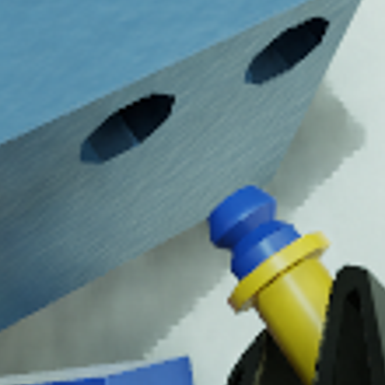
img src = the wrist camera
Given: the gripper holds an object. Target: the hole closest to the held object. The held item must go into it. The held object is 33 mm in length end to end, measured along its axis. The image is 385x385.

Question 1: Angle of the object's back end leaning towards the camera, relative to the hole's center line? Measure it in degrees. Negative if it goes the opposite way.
-3
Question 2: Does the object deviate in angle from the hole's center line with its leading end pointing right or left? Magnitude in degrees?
1 degree left
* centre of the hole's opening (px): (127, 129)
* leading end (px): (230, 202)
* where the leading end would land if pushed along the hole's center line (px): (169, 110)
